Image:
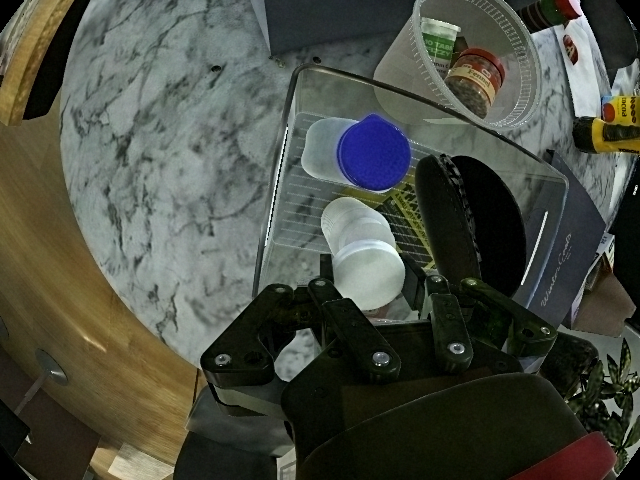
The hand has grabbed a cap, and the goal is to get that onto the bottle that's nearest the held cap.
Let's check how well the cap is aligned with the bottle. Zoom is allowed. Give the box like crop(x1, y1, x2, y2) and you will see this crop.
crop(260, 190, 420, 350)
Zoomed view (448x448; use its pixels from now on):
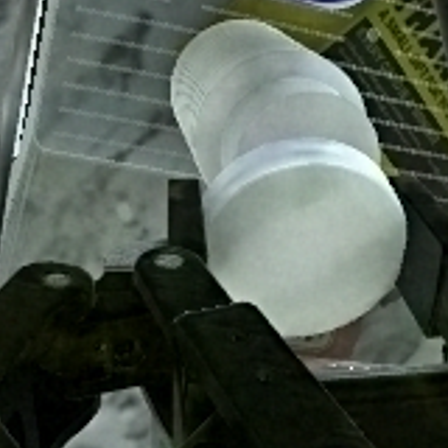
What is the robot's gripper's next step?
Swing the cap's back end 5.5° right and 9.5° up in the image, pivoting on its leading end. Move the cap 11 mm right and 4 mm up in the image. Then push it straight on.
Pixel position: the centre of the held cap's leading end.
(296,228)
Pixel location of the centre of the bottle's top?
(308,166)
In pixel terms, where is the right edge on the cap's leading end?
(394,227)
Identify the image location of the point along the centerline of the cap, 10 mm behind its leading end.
(303,254)
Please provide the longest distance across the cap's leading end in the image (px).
205 px
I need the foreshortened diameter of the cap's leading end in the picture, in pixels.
167 px
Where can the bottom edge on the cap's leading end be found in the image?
(286,308)
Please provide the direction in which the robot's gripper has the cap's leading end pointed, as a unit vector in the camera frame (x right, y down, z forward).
[-0.01, -0.45, 0.89]
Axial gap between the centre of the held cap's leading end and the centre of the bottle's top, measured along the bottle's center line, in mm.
28 mm
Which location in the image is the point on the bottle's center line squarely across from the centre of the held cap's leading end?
(343,208)
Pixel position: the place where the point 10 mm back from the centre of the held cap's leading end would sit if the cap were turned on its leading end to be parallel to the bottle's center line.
(308,248)
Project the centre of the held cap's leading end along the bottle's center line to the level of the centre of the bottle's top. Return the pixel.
(266,184)
